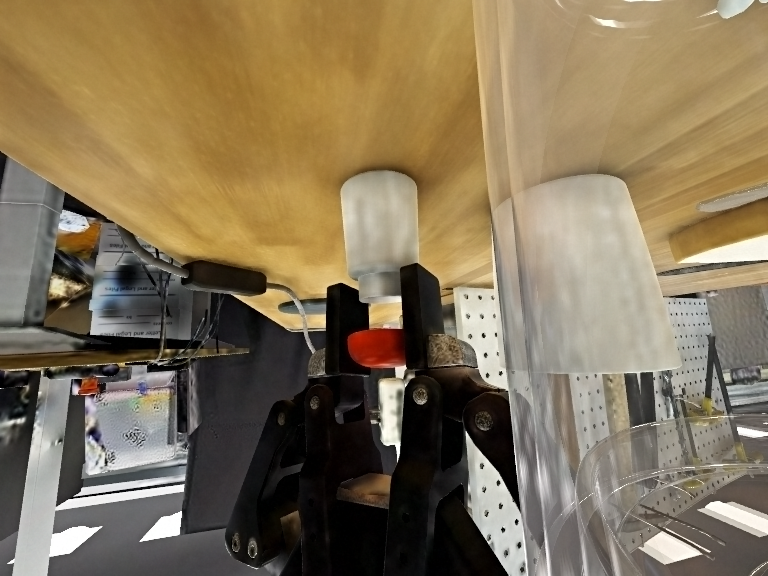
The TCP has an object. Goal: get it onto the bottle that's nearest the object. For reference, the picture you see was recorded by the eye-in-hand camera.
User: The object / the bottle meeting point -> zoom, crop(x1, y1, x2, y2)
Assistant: crop(330, 250, 450, 370)
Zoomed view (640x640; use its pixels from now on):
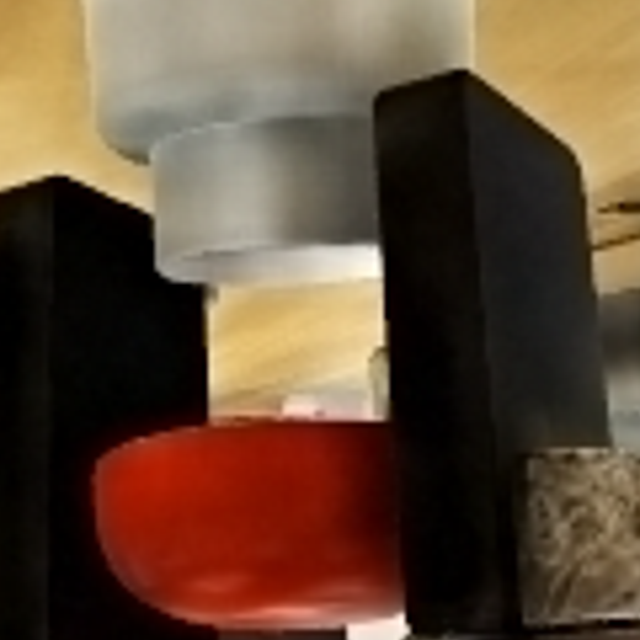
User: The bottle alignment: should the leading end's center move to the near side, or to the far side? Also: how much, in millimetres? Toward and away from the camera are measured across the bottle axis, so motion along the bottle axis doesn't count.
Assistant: Can't tell exactly from this view: somewhere between 5.0 mm to the near side and 8.0 mm to the far side. A closer look or another angle would help.
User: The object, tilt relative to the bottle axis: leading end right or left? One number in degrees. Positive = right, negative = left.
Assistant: 1
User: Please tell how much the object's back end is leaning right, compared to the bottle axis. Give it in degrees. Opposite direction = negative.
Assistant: -1
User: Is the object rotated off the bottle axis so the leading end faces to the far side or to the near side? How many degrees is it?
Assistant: Far side, 10 deg
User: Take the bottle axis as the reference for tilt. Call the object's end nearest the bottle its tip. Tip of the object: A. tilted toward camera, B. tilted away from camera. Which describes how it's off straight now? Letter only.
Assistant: B
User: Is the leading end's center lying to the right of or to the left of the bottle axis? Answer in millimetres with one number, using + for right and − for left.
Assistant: -0.8
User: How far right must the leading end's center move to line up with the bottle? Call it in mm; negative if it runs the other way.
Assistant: 0.8
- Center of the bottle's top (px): (293, 268)
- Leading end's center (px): (293, 458)
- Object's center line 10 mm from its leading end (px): (298, 595)
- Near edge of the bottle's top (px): (292, 247)
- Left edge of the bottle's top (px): (154, 276)
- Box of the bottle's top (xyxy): [154, 245, 431, 287]
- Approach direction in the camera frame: [-0.06, -0.98, 0.18]
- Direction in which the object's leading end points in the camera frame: [-0.04, -0.94, 0.34]
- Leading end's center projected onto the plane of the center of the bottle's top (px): (282, 260)
